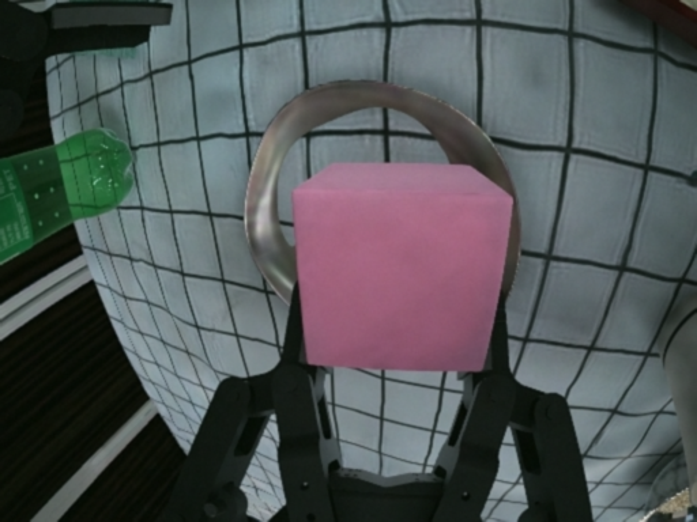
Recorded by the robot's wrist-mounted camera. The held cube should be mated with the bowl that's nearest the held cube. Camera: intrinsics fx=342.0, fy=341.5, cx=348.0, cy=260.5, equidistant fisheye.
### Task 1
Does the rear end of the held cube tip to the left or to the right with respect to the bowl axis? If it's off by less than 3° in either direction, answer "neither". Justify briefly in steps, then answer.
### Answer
Leading end at (400, 229)
50 mm back along its center line: (399, 291)
If it were straight, that would be at (353, 300)
The difference has a component of 44.5 px to the right
At about 3.94 px/mm, that's 44.5 / 3.94 = 11.3 mm
Its rear end leans asin(11.3 / 50) = 13° that way, so its leading end points to the left
Final answer: right

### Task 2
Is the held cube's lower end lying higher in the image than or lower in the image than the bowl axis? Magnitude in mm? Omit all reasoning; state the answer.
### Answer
13.1 mm higher

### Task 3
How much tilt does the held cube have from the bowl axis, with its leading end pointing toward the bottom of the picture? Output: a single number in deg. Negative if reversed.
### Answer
5

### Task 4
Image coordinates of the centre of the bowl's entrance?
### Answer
(363, 236)

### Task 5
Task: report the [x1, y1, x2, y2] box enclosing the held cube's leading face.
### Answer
[331, 162, 471, 290]

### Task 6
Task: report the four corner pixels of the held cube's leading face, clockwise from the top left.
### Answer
(331, 162), (471, 165), (460, 290), (336, 286)

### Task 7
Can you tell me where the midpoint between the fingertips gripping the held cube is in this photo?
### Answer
(399, 282)

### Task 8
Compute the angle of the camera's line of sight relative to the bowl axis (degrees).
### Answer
30

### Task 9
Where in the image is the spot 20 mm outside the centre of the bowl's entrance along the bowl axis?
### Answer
(347, 255)

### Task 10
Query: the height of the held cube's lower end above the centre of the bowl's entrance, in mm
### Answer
16.4

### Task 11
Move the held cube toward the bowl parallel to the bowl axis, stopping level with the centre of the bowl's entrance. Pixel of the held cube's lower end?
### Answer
(409, 215)

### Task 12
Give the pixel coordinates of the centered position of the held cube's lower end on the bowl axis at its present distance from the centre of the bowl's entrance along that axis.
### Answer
(350, 251)
